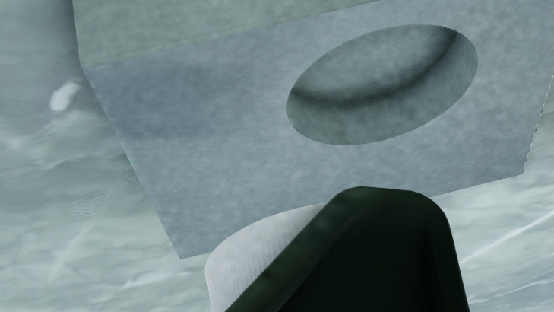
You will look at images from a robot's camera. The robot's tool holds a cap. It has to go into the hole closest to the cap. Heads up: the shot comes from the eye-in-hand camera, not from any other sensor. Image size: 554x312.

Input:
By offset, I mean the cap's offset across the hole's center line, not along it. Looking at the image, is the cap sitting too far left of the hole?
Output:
Yes
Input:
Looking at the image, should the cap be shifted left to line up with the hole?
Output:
No
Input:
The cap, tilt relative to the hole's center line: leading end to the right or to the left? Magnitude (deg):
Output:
2° right
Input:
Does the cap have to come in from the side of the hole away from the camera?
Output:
No
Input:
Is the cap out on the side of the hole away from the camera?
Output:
No
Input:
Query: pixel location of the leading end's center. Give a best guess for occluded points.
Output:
(313,253)
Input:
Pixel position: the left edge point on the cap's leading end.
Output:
(209,281)
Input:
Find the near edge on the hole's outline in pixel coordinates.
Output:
(371,31)
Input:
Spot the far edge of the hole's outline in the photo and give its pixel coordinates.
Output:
(392,137)
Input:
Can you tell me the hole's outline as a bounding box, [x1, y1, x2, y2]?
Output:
[286, 24, 477, 145]
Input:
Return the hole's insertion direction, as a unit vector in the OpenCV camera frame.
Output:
[-0.24, -0.83, 0.51]
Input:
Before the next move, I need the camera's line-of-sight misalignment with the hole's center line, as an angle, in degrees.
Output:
58
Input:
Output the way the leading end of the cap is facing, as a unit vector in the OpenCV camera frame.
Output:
[-0.19, -0.84, 0.51]
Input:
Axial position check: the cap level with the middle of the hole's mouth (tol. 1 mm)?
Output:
no
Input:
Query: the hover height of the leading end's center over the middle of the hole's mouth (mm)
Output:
25.8
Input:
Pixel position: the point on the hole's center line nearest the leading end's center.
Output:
(433,234)
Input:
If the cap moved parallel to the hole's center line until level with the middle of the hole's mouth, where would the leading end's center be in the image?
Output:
(273,102)
